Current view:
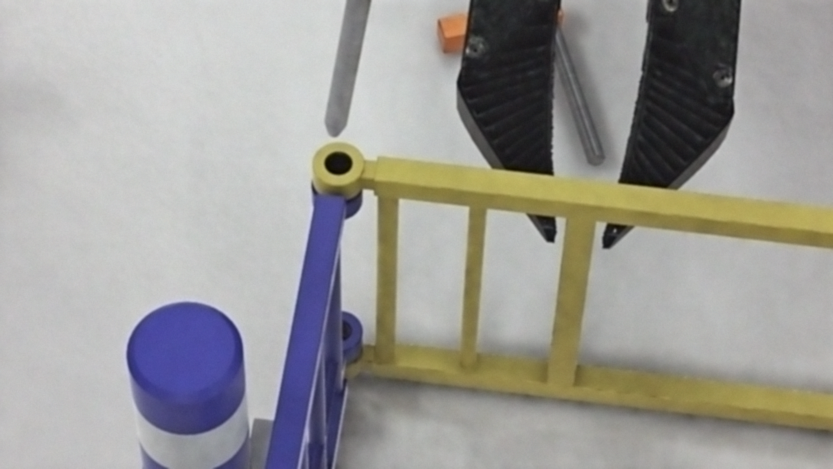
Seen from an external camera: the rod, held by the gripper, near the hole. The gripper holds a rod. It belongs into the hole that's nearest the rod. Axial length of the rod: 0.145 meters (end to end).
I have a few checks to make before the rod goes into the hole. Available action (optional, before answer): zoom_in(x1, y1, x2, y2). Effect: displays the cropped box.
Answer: zoom_in(250, 20, 490, 260)
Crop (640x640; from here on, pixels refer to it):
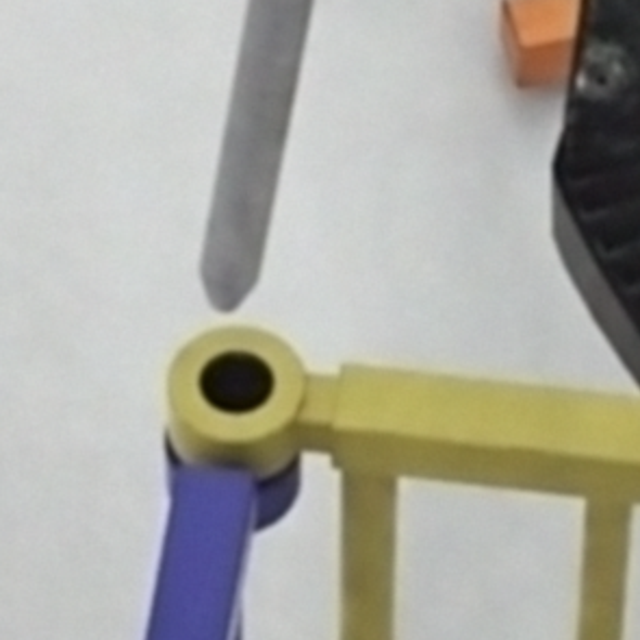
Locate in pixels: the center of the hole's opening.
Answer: (236, 382)
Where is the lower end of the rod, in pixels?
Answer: (224, 298)
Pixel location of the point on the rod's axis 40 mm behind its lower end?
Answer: (269, 62)
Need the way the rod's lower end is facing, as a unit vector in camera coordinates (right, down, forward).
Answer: [-0.13, 0.51, 0.85]
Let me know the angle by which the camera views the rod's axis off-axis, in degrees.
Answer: 33.2 degrees
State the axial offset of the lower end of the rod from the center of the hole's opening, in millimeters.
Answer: 27.2 mm
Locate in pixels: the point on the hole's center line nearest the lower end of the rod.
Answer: (234, 228)
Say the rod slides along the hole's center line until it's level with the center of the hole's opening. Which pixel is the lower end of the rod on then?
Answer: (226, 451)
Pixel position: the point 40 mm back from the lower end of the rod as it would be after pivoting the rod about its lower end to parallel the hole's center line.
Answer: (220, 54)
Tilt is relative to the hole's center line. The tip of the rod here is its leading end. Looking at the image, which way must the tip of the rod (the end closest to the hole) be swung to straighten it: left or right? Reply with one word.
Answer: right
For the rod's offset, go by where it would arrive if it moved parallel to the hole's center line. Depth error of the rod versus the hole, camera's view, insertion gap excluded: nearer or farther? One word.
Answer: nearer
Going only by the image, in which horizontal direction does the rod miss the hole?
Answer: Leftward
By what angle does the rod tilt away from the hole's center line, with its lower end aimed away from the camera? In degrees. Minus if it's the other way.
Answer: 1.2
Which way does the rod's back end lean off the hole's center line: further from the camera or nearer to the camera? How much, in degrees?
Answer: Nearer, 1.2 degrees
